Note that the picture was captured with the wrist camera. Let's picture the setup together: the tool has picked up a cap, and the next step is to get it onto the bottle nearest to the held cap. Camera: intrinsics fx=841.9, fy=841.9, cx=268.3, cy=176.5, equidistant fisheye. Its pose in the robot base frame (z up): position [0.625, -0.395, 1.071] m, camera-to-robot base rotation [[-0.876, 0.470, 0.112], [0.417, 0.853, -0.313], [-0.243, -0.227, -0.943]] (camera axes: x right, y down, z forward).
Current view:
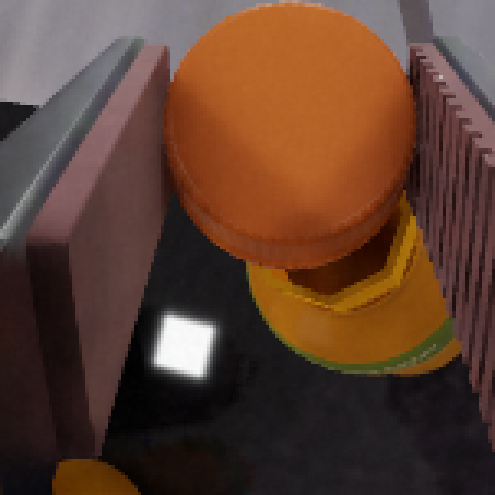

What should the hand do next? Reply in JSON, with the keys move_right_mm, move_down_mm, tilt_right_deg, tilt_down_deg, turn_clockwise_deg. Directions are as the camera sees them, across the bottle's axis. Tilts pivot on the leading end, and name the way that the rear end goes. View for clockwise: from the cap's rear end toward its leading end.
{"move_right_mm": 1.6, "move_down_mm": 6.1, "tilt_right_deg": -13, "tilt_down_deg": -1, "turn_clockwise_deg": 0}
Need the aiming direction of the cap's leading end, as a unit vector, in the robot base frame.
[0.20, -0.11, -0.97]
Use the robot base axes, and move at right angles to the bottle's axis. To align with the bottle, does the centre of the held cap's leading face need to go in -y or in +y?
+y
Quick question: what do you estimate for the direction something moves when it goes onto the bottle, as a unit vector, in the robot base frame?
[0.00, 0.00, -1.00]
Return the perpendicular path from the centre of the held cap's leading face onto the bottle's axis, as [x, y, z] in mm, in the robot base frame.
[1.2, 6.2, 0.0]
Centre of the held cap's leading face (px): (289,151)
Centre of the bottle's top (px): (325,219)
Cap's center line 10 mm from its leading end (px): (290,131)
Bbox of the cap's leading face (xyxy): [172, 41, 407, 269]
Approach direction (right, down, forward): [0.24, 0.23, 0.94]
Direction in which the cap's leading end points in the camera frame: [0.02, 0.22, 0.98]
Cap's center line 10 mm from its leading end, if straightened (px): (271,131)
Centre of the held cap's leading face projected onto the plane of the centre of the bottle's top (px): (314,180)
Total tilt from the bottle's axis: 13.0°
